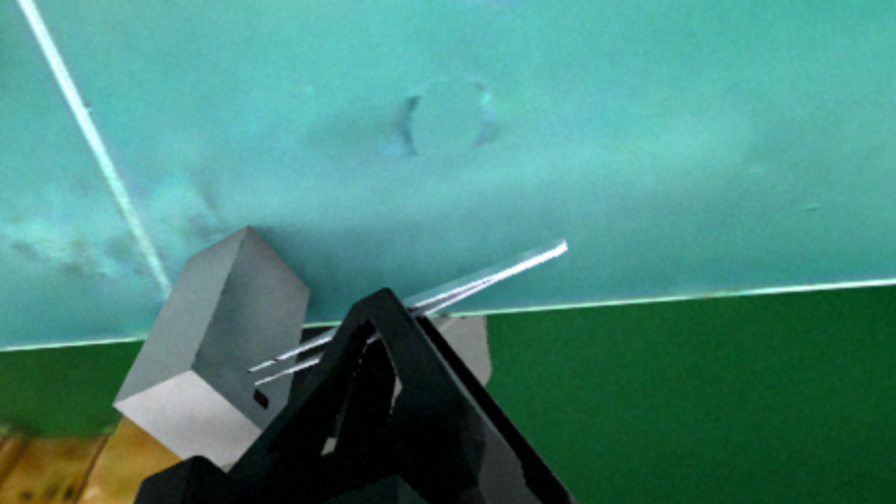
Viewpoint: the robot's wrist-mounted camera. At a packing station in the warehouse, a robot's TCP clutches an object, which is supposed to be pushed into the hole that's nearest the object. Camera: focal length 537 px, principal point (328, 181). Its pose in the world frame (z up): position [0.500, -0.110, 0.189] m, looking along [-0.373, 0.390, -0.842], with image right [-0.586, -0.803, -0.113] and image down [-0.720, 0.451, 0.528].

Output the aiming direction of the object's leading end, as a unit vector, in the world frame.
[0.01, 1.00, 0.02]

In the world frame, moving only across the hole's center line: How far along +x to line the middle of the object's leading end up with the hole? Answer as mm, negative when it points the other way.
-9.6

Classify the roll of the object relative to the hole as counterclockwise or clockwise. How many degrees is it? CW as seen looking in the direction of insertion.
Unclear from this view: probably between 32° clockwise and 4° counterclockwise. A closer look or another angle would help.

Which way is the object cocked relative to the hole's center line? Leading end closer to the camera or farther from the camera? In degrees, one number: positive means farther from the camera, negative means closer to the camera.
-1

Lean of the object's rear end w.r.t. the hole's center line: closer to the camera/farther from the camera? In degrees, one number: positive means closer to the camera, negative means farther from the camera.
-1

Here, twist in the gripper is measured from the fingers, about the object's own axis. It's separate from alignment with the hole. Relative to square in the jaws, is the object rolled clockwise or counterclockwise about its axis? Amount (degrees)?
Hard to tell from this view: probably between 32° clockwise and 4° counterclockwise. I'd look again from closer, or from another side.

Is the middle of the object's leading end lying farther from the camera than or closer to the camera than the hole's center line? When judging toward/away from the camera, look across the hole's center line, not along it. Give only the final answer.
closer

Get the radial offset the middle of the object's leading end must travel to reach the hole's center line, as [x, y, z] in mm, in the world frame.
[-9.6, 0.0, 1.7]

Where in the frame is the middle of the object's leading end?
(251, 377)

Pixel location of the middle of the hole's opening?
(261, 399)

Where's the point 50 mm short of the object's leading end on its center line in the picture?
(369, 327)

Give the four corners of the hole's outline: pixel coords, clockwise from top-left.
(255, 387), (269, 399), (267, 411), (252, 398)

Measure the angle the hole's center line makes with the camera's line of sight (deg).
52°

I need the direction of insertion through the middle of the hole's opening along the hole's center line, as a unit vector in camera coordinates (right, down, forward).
[-0.80, 0.45, 0.39]

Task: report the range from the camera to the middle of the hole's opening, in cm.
21.1 cm

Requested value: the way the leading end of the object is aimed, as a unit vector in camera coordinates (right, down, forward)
[-0.81, 0.46, 0.37]

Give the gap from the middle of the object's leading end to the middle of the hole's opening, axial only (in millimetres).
3.0 mm

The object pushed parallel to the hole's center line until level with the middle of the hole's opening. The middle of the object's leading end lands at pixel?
(245, 379)
